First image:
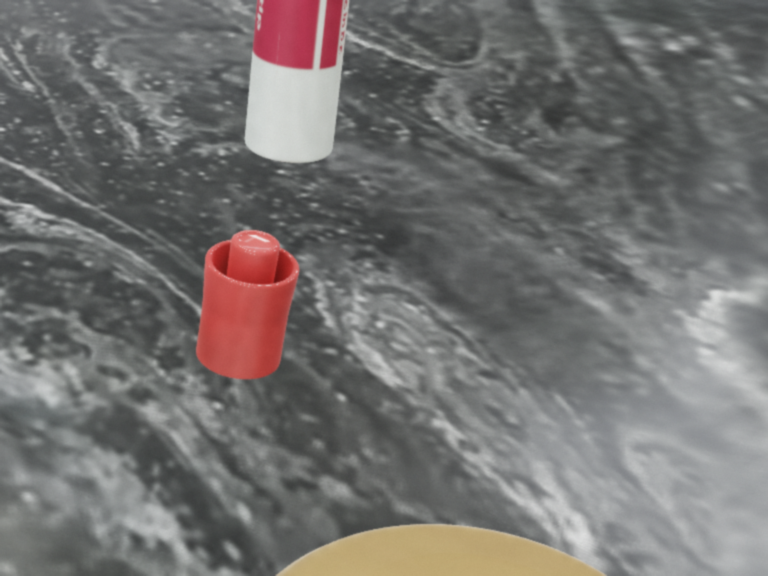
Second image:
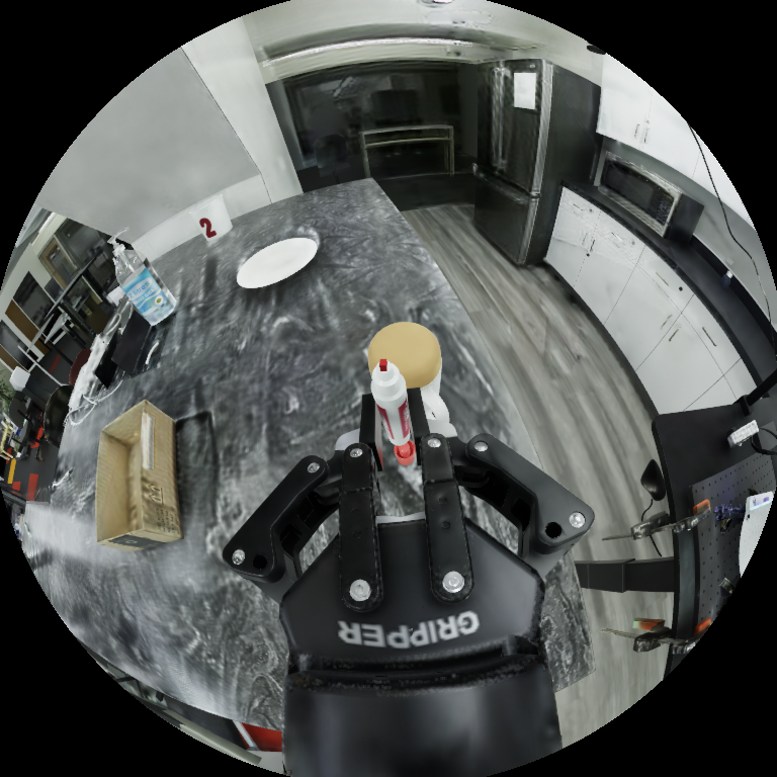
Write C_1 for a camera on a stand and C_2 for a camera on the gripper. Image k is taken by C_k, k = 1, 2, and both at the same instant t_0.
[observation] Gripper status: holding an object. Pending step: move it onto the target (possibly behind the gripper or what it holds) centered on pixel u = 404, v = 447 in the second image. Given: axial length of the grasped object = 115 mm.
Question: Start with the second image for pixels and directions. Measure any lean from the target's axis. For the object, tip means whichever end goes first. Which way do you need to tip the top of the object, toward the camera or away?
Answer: away
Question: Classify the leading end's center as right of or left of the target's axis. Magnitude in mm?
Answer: 2 mm left
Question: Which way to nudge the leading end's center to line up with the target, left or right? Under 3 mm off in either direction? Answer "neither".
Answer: neither
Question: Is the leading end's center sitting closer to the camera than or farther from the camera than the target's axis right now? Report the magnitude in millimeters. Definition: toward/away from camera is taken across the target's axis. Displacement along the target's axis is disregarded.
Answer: 3 mm farther
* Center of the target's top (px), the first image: (255, 241)
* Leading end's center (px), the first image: (288, 147)
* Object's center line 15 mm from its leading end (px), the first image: (295, 73)
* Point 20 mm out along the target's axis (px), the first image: (269, 151)
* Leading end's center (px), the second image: (399, 435)
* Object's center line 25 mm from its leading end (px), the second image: (397, 426)
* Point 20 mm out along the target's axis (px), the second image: (402, 439)
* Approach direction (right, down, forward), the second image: [0.10, 0.52, 0.85]
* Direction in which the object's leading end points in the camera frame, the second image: [0.09, 0.42, 0.90]
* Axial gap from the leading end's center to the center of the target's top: 22 mm
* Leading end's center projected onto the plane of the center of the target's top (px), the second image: (401, 444)
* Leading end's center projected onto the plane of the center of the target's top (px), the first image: (272, 246)
